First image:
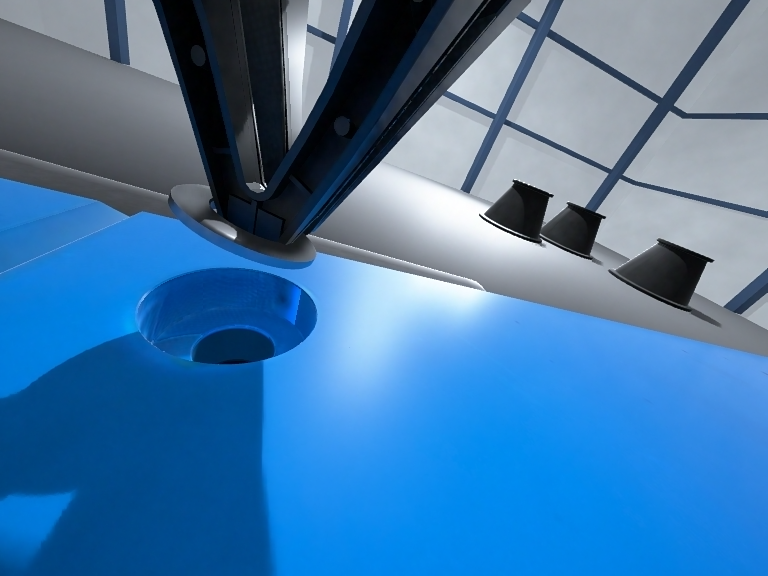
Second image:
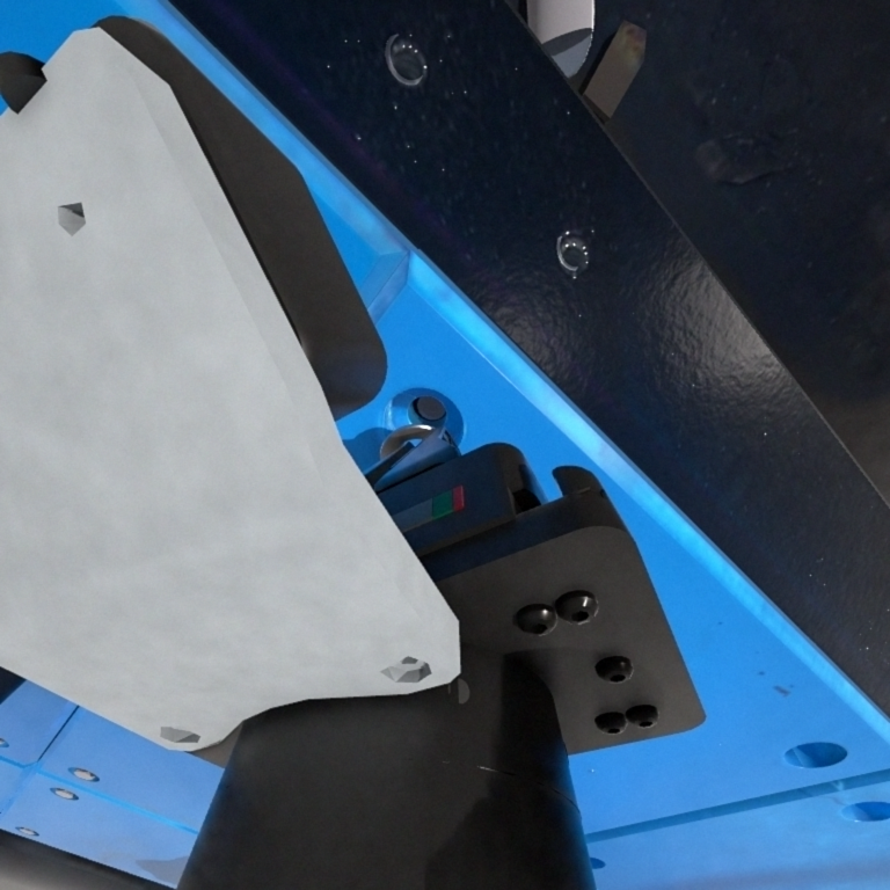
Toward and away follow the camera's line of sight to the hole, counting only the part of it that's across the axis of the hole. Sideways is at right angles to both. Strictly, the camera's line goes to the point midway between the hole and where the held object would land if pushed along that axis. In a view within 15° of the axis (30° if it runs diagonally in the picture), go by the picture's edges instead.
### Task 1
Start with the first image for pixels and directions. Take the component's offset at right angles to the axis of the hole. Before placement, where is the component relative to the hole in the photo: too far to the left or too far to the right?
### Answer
It's too far to the right.
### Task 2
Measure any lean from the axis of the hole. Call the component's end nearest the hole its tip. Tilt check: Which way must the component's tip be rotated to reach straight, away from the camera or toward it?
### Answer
The tip must be rotated 2° away from the camera.
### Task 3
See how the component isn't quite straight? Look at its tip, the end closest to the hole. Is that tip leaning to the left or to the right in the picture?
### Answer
Left
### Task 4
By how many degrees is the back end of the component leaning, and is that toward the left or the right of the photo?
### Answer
17°, toward the right.
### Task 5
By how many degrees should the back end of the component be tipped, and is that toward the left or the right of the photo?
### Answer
17°, toward the left.
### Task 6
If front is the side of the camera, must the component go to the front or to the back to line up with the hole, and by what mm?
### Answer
To the back, 1.7 mm.
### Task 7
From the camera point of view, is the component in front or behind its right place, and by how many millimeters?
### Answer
In front, 1.7 mm
